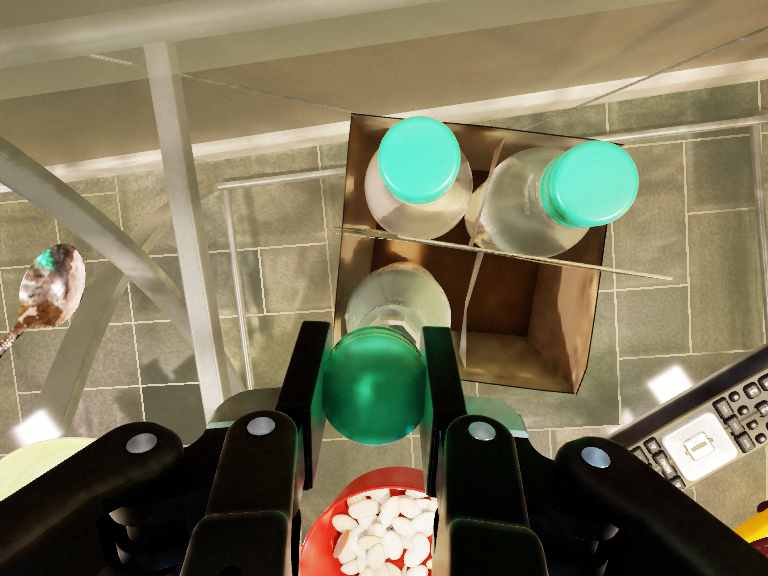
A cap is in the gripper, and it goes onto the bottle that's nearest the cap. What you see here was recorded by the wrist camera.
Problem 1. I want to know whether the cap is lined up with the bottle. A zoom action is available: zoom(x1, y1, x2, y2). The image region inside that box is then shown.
zoom(300, 280, 490, 470)
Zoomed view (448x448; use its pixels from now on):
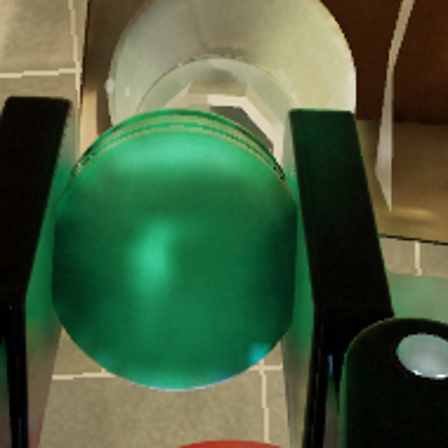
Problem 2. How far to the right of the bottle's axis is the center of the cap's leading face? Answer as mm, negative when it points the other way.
-2
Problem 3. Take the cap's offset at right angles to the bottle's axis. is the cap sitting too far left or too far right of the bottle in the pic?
too far left
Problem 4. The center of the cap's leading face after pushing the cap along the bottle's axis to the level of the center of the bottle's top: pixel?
[196, 162]
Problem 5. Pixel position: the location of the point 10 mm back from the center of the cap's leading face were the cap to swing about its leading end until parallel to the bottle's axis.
[168, 248]
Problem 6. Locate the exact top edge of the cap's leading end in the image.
[177, 105]
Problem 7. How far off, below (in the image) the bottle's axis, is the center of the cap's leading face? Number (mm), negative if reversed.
0
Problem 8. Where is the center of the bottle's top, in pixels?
[212, 165]
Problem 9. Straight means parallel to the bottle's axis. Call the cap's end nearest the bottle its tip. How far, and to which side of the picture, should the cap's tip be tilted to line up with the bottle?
5° to the right
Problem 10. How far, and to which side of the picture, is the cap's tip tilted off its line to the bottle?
5° to the left
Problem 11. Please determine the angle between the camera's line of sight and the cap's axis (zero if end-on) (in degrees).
14 degrees
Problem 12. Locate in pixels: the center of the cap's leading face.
[177, 222]
